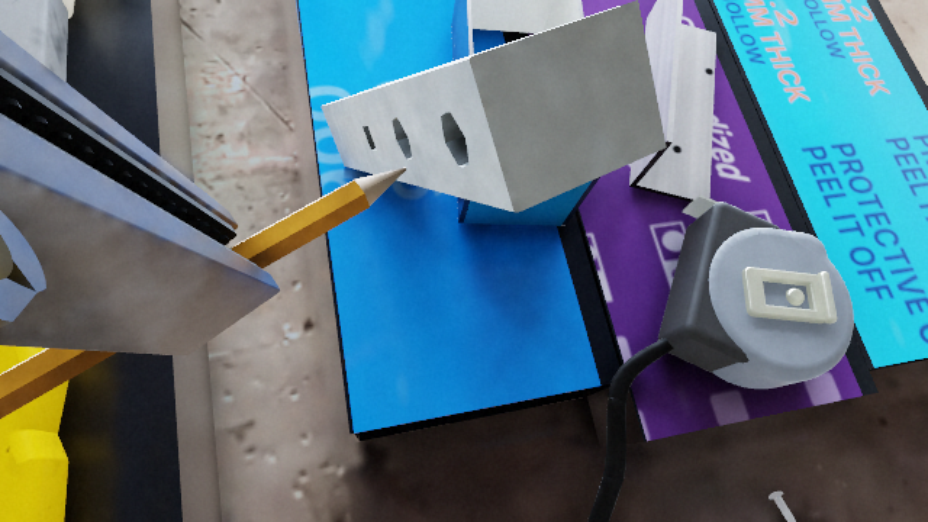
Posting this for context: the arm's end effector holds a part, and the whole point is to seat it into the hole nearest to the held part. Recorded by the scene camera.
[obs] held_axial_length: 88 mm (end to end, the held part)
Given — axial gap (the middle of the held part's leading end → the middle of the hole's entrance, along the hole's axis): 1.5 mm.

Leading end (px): (406, 168)
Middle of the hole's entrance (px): (402, 139)
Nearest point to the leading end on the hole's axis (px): (395, 141)
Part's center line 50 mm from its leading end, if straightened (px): (180, 255)
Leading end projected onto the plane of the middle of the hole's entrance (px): (412, 166)
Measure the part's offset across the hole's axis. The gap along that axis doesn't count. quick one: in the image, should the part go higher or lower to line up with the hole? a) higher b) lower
a
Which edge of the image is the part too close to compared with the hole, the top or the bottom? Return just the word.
bottom
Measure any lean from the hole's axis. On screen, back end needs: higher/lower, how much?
Higher, 7°
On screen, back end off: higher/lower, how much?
Lower, 7°
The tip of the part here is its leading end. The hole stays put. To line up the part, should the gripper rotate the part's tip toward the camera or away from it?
Rotate the tip 4° toward the camera.
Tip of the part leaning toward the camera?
No
